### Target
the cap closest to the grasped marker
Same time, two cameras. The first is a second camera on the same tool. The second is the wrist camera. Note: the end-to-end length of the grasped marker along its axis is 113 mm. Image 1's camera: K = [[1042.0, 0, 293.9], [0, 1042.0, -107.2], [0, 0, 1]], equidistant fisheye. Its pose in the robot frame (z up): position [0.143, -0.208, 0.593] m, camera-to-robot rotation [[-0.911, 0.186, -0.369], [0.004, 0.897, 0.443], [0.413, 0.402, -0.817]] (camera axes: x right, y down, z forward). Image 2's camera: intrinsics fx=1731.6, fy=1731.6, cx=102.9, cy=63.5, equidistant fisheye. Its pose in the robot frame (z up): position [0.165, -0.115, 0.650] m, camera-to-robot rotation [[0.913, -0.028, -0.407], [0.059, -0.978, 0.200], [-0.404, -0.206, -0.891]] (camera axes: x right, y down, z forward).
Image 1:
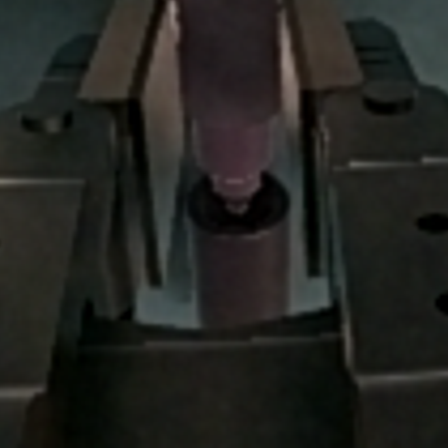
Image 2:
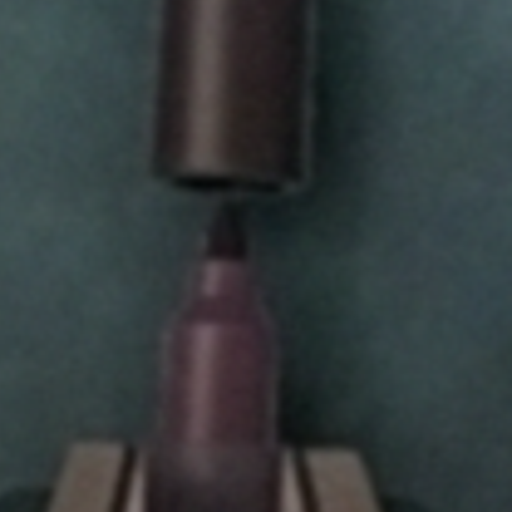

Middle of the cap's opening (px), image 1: (238, 200)
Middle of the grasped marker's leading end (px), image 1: (238, 210)
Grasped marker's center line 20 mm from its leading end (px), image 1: (233, 120)
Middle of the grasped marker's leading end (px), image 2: (227, 204)
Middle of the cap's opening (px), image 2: (227, 185)
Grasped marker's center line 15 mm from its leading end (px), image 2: (220, 344)
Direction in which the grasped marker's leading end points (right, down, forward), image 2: [0.06, -0.96, 0.27]
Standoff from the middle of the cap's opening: 0.28 cm
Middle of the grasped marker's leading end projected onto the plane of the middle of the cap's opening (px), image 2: (228, 178)
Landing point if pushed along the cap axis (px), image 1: (238, 222)

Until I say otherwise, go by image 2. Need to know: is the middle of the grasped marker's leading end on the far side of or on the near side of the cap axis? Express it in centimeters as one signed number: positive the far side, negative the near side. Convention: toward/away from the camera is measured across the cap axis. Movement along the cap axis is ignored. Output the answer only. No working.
-0.55

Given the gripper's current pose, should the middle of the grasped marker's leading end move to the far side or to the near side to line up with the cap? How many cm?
Far side, 0.55 cm

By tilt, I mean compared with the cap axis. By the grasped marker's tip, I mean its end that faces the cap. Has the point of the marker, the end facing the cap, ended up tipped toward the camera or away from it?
Away from it
